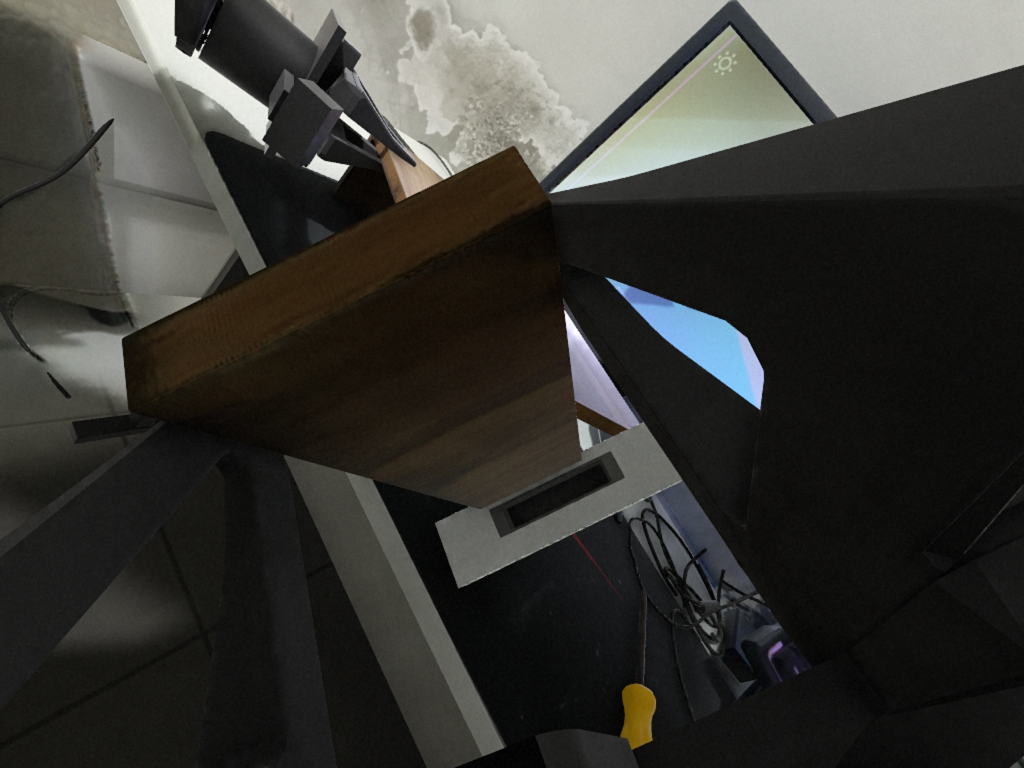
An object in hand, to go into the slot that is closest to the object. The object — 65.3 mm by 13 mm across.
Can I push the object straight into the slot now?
No. Move the object 16 mm right and 10 mm down in the image. Then slide it straight in.
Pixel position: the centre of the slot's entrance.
(556, 494)
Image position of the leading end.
(526, 474)
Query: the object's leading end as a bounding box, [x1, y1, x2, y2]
[471, 440, 582, 509]
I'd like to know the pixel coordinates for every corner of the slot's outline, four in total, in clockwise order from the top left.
(501, 507), (600, 458), (612, 480), (510, 530)
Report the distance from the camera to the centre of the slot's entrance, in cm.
27.1 cm
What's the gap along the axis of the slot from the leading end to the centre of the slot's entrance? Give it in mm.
Hard to tell when looking along the axis: roughly 4 to 32 mm. A side view would help.
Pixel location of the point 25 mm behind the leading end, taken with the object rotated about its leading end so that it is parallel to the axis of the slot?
(520, 468)
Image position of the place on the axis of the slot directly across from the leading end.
(554, 491)
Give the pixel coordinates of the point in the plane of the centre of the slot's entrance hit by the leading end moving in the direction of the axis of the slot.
(529, 477)
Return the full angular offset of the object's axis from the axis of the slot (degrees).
1
